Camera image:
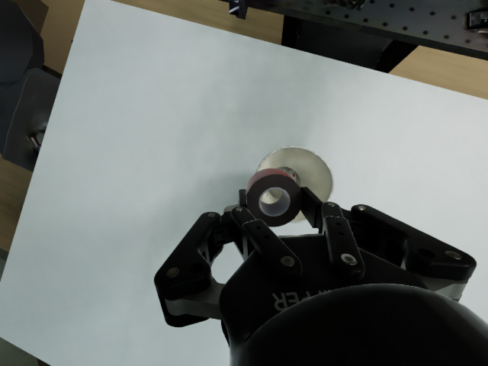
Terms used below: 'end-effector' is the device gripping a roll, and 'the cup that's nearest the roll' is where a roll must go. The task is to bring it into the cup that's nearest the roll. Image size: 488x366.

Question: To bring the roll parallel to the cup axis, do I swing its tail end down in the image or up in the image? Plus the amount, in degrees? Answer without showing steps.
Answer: 17° up
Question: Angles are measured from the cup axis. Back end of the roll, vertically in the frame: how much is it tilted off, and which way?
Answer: 17°, down
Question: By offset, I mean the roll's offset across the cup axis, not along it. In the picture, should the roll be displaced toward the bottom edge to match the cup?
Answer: No
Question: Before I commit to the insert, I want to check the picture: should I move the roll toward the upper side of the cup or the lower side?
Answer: Move it toward the upper side in the picture.
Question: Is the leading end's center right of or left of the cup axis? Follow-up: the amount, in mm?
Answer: 26.0 mm left
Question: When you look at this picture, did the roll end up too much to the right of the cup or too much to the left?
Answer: left
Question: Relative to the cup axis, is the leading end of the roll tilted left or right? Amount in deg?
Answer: 9° left
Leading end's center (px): [270, 192]
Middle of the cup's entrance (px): [293, 183]
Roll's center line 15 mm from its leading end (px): [272, 198]
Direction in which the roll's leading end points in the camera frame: [-0.03, -0.30, 0.95]
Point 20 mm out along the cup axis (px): [295, 184]
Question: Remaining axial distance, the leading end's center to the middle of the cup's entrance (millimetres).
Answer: Hard to tell when looking along the axis: probably 6 to 29 mm. A look from the side would help.
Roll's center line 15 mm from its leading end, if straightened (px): [270, 193]
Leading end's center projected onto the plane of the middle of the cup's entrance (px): [269, 191]
